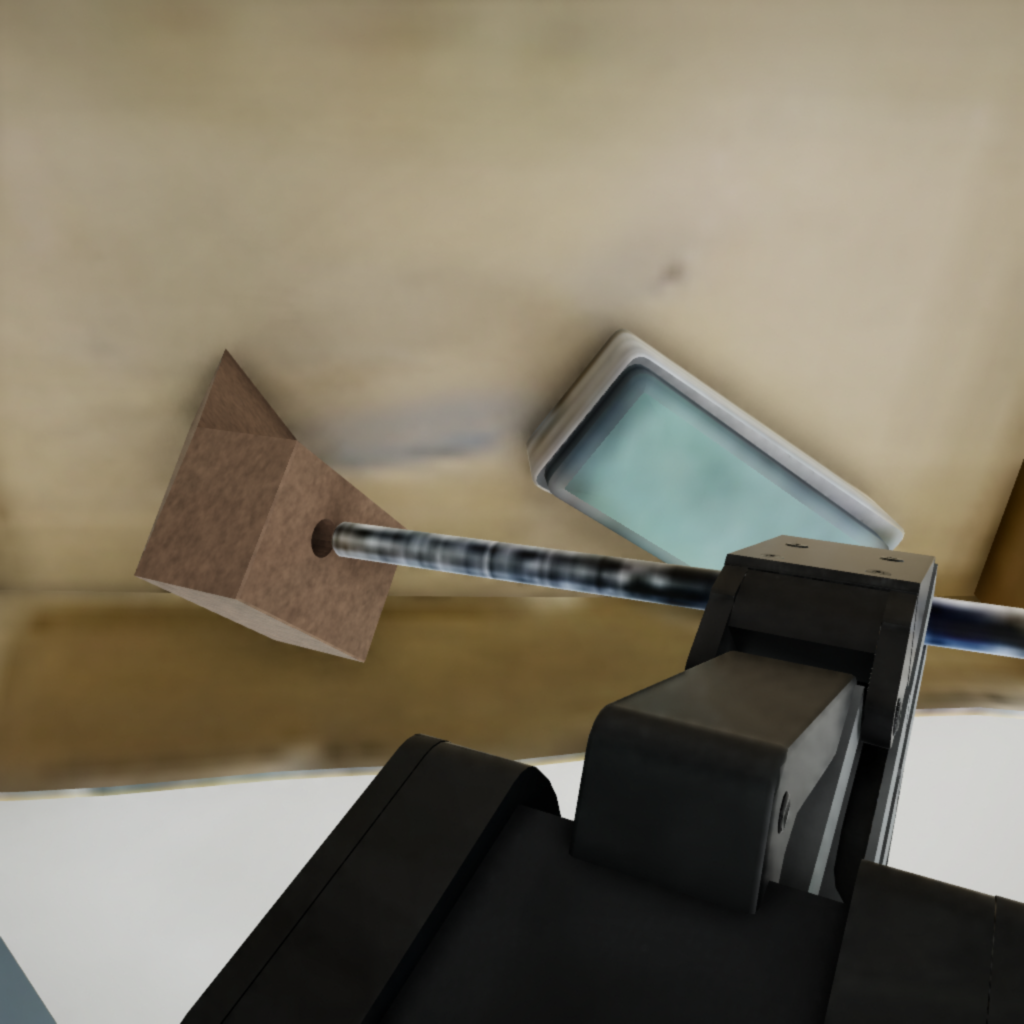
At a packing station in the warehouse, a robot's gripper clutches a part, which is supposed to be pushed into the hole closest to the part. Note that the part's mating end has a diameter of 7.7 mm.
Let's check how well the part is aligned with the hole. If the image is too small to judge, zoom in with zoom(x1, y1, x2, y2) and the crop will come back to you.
zoom(300, 420, 470, 590)
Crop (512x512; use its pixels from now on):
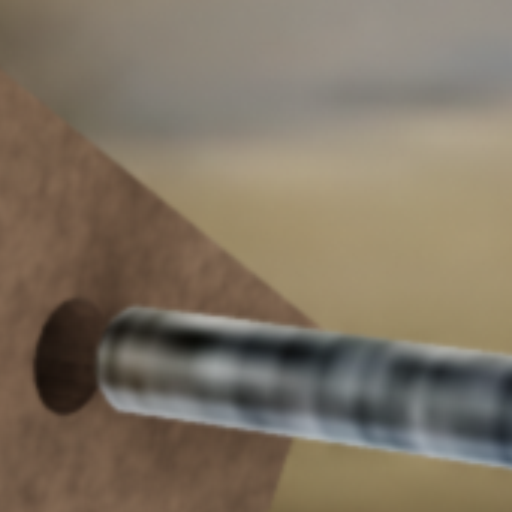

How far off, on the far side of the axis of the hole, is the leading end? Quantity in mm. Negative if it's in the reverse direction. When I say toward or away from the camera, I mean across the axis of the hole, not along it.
+1.5

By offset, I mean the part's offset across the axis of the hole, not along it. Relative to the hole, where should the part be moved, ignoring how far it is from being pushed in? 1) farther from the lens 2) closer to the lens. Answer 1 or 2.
2

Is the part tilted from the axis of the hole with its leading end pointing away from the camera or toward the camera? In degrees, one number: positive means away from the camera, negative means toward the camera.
-1

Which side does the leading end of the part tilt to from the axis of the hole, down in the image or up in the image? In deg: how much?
down, 2 degrees

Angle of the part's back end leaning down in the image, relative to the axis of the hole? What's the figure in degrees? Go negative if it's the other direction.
-2
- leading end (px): (119, 356)
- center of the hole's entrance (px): (71, 356)
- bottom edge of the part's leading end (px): (110, 409)
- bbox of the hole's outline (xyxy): [34, 297, 107, 415]
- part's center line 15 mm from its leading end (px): (294, 381)
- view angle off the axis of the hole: 54 degrees
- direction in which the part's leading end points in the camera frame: [-0.91, -0.10, 0.40]
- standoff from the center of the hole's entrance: 3.1 mm
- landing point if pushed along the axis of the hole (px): (85, 350)
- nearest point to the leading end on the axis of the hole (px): (105, 362)
